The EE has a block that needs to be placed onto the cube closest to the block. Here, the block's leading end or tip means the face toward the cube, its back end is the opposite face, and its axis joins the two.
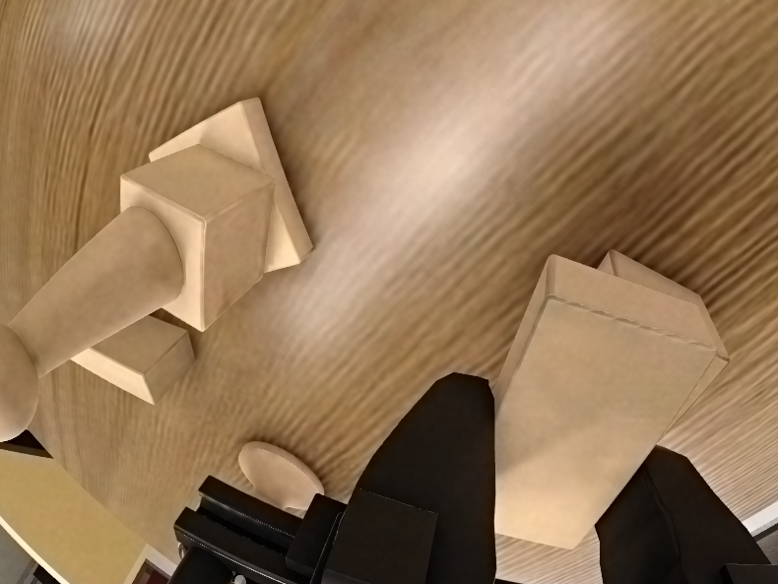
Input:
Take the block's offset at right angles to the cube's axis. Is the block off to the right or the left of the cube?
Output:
It's off to the left.
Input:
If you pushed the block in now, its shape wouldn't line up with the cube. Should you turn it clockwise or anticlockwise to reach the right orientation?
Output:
Turn it clockwise.
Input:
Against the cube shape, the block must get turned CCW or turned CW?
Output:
CW
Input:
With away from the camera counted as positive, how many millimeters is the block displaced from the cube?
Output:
-6.3 mm
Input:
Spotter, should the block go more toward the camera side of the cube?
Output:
No
